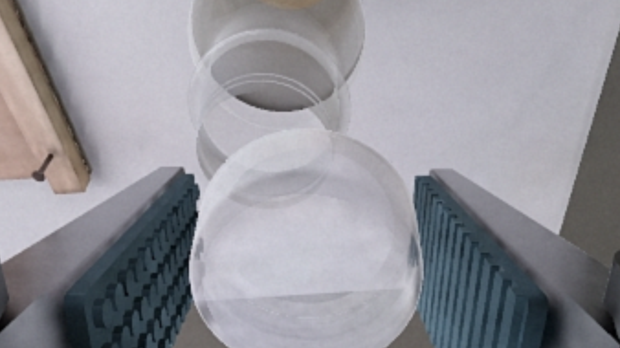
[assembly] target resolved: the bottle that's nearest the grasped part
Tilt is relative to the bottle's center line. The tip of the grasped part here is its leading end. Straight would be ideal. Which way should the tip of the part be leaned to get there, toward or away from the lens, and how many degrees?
Toward the lens, 14°
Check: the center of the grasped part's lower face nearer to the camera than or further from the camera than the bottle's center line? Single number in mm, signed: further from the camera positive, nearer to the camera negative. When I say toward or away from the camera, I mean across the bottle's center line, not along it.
-4
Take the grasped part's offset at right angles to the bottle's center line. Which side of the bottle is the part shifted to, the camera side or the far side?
The camera side, 4 mm.
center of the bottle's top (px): (265, 148)
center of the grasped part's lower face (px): (307, 233)
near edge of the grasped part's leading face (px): (318, 126)
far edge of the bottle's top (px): (263, 204)
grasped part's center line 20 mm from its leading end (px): (305, 289)
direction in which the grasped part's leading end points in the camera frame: [0.01, -0.59, 0.80]
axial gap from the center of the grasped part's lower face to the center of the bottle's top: 33 mm
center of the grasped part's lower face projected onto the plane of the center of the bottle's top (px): (310, 138)
